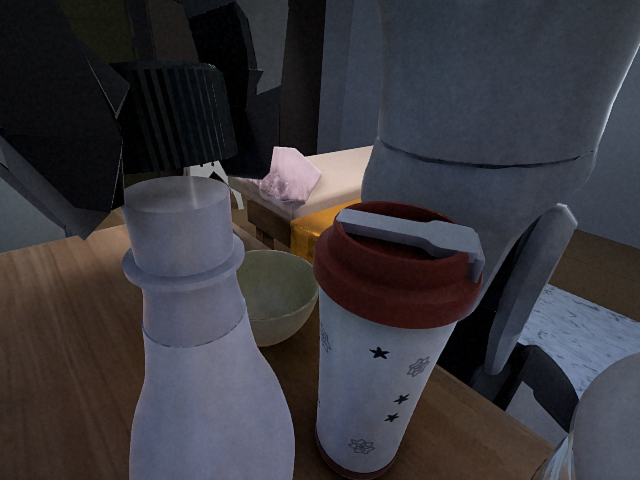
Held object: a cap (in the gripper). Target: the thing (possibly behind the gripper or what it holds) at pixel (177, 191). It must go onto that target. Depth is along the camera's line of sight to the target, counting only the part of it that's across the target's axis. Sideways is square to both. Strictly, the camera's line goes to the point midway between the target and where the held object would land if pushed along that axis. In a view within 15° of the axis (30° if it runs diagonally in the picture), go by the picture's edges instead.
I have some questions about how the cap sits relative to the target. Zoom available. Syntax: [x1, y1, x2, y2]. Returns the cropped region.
[80, 80, 280, 280]
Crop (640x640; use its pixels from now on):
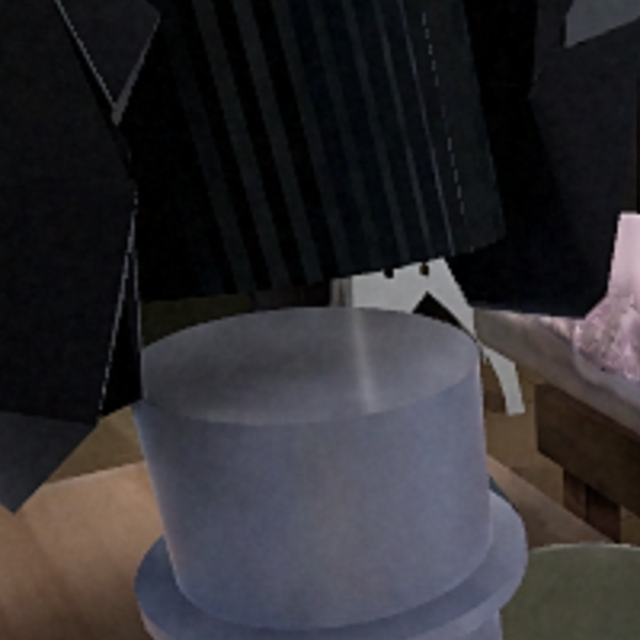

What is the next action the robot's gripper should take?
Tilt the cap's upper end 6° right and 10° closer to the camera, pivoting on its bottom. Then slide it straight on.
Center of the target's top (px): (311, 357)
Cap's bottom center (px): (299, 259)
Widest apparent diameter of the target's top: 351 px
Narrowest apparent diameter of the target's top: 114 px
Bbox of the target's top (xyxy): [127, 306, 477, 424]
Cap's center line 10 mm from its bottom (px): (261, 120)
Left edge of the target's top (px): (122, 372)
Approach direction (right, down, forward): [-0.07, 0.87, 0.49]
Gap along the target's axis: 8.0 mm
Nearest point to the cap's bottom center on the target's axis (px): (295, 259)
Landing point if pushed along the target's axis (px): (314, 357)
